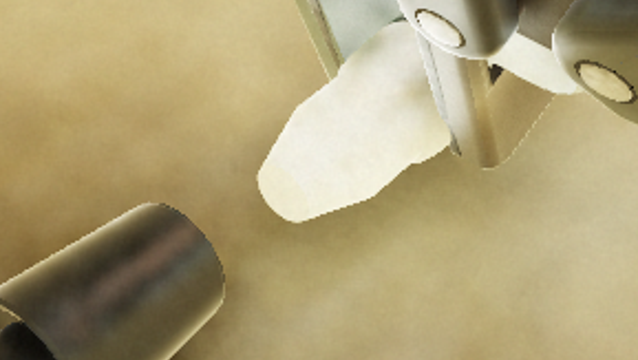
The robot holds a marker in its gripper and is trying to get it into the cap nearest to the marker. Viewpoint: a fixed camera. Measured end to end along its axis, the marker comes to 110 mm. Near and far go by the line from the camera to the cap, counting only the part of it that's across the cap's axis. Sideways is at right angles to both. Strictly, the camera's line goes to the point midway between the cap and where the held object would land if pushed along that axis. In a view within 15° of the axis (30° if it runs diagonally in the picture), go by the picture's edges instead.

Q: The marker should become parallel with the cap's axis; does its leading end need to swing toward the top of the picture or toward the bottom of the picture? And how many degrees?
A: 1° up
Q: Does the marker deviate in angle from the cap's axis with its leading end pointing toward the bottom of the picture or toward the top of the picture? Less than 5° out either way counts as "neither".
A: neither
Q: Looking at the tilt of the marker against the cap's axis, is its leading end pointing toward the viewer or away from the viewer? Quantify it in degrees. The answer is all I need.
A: 4° away
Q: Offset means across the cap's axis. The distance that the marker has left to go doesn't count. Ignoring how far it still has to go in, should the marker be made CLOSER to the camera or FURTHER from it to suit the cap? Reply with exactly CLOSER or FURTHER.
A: FURTHER
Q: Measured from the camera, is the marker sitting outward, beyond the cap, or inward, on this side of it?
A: Inward
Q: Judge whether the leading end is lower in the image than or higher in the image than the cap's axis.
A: Lower
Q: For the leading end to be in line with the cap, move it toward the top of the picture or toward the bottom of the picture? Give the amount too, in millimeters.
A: 2 mm up
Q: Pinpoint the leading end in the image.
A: [282, 193]
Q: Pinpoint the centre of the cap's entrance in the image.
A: [176, 258]
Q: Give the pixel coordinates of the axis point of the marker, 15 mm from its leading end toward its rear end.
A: [360, 130]
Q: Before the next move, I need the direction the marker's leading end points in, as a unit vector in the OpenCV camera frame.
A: [-0.70, 0.50, -0.51]
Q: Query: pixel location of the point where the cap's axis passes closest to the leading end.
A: [261, 193]
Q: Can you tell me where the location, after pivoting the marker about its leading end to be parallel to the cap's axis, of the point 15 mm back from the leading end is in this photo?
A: [356, 136]
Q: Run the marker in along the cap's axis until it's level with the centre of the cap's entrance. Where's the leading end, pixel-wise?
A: [197, 260]
